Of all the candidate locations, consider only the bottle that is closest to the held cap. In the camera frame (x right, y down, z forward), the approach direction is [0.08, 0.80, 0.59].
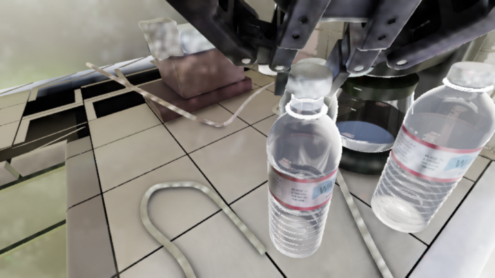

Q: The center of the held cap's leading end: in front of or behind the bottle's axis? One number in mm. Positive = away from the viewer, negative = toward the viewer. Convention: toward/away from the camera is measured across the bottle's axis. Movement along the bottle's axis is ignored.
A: -13.3
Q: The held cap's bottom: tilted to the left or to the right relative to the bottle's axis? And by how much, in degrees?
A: left, 5°
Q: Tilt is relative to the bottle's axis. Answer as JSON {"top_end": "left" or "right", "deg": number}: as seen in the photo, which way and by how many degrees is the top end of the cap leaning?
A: {"top_end": "right", "deg": 5}
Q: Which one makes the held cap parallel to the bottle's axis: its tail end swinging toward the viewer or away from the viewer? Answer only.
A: away
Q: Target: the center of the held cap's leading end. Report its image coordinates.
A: (306, 87)
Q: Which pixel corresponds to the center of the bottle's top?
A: (307, 94)
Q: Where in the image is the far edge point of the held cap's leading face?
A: (308, 77)
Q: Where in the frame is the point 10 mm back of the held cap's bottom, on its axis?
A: (309, 72)
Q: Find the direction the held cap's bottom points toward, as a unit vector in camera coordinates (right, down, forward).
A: [0.01, 0.75, 0.67]
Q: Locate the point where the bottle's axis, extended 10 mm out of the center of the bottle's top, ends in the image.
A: (308, 82)
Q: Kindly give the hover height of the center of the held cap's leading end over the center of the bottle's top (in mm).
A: 11.8 mm
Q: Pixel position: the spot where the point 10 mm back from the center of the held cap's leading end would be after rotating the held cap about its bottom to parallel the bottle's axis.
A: (308, 72)
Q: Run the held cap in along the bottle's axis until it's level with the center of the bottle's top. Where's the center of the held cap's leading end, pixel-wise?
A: (305, 102)
